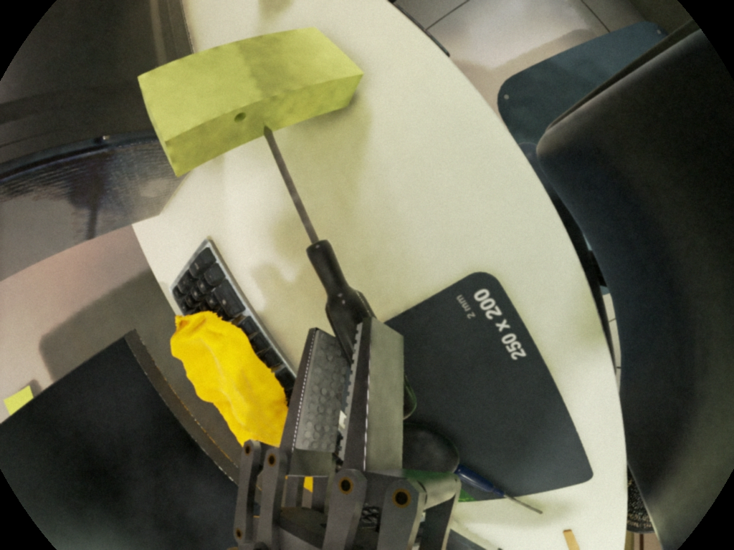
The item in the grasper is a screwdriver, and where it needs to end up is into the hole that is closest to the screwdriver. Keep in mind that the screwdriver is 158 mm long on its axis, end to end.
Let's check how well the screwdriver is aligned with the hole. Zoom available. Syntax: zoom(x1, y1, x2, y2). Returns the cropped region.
zoom(210, 60, 310, 160)
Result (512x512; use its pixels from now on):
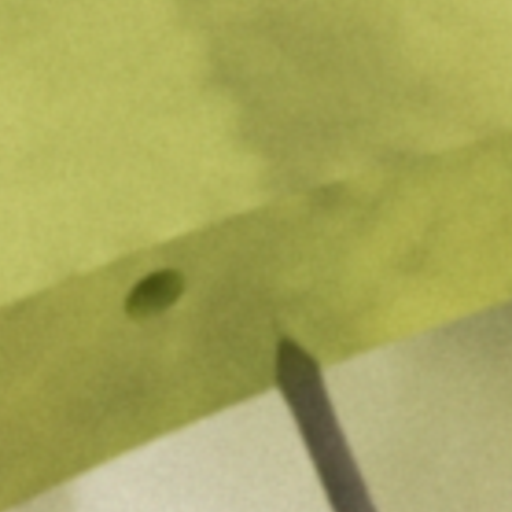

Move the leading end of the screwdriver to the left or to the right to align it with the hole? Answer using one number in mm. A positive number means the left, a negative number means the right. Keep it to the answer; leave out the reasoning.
7

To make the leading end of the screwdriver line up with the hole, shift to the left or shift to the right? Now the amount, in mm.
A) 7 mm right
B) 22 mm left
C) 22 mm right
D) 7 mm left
D

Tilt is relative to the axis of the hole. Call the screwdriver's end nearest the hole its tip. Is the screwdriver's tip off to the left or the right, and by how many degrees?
The right, 11.2°

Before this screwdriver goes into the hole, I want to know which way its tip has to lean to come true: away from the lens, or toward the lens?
Away from the lens

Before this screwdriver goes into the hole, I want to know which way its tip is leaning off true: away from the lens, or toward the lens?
Toward the lens

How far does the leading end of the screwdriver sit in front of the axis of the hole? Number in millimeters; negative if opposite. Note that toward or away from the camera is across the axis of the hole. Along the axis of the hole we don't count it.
-11

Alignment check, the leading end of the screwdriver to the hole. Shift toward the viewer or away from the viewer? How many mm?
11 mm toward
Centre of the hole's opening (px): (155, 294)
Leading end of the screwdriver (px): (273, 315)
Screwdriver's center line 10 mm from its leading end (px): (309, 401)
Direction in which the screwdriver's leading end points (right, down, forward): [-0.41, -0.90, -0.14]
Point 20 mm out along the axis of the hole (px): (262, 448)
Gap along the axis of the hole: 2 mm
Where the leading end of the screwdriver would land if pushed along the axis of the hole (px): (265, 304)
